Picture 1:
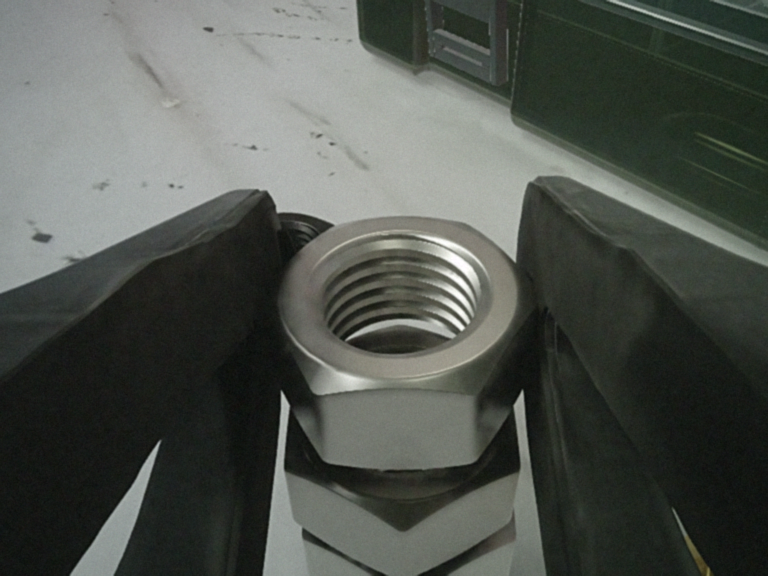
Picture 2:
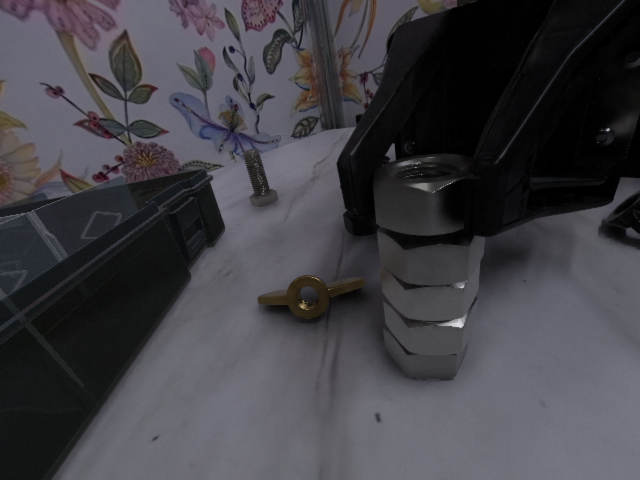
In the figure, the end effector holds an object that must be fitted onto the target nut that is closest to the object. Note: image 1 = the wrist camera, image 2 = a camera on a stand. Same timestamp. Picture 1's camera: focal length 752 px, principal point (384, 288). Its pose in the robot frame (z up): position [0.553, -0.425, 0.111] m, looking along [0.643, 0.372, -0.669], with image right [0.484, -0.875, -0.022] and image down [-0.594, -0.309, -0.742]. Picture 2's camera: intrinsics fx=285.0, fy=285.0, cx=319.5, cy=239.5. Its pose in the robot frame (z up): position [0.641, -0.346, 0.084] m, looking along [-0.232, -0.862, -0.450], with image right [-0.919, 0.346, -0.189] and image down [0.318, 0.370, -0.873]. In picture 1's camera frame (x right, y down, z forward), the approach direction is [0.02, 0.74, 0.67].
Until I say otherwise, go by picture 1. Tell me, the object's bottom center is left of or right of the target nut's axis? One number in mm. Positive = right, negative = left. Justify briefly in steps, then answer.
Bottom at (401, 375), target nut at (399, 404)
Gap along the axis ≈ 2.7 mm
Pushed straight on, it lands at (401, 392)
Its miss has a component of 2.3 px right
Scale that way ≈ 9.6 px/mm
Offset = 2.3 / 9.6 = 0.2 mm
Answer: +0.2
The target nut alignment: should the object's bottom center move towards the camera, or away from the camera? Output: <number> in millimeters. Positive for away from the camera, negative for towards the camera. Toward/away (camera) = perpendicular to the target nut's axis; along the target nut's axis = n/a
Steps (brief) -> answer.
Picture 1: bottom at (401, 375), target nut at (399, 404)
Picture 2: bottom at (425, 214), target nut at (429, 221)
Let g be the gap along the axis, d the offset away from picture 1's camera, and s the offset to the right in picture 1
s ≈ 0.2 mm
In picture 1 it looks 2.9 mm out along the axis: 0.63 g + 0.78 d = 2.9
In picture 2 it looks 1.8 mm out along the axis: 0.9 g - 0.4 d + 0.17 s = 1.8
Solving: g = 2.7 mm, d = 1.6 mm
Answer: -1.6
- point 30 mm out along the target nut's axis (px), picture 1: (396, 154)
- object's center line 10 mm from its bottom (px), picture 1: (398, 304)
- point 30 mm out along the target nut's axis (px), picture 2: (426, 92)
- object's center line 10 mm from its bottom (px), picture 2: (425, 175)
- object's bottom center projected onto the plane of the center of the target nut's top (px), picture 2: (425, 223)
